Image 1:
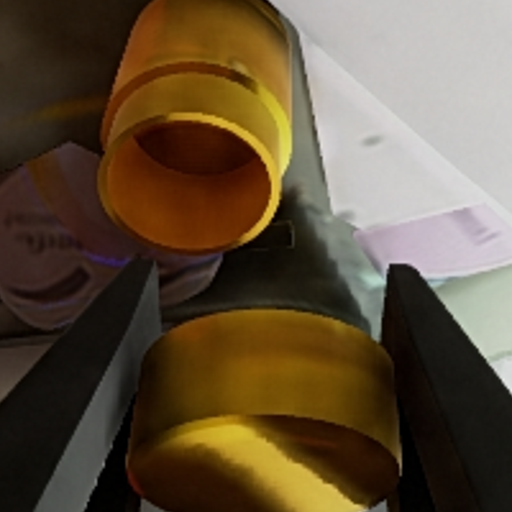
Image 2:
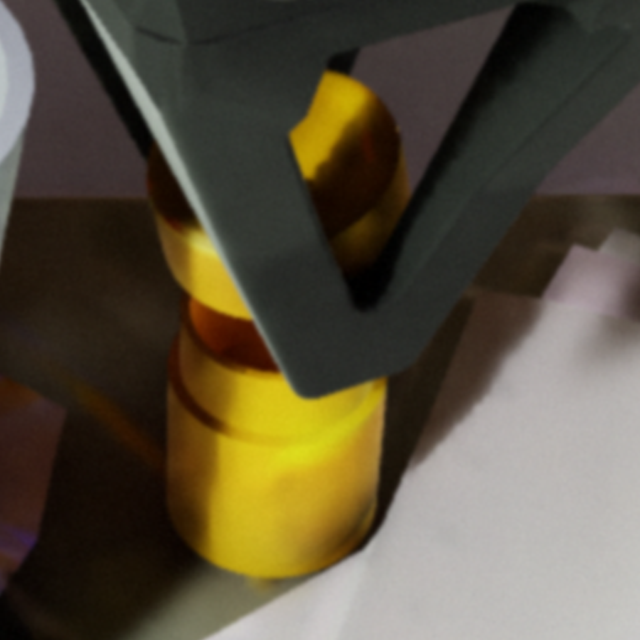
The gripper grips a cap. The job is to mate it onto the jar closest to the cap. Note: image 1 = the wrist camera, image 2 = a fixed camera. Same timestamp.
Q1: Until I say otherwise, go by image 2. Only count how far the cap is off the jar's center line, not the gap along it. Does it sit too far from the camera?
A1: No.

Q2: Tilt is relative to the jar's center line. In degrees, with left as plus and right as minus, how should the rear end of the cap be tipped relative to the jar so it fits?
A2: -10.7°

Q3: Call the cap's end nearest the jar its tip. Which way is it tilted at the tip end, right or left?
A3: right

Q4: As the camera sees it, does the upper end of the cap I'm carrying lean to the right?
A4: No

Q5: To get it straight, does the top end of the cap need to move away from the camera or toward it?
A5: Away

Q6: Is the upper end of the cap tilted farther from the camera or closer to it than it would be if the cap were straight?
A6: closer

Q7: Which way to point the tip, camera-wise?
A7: Toward the camera.
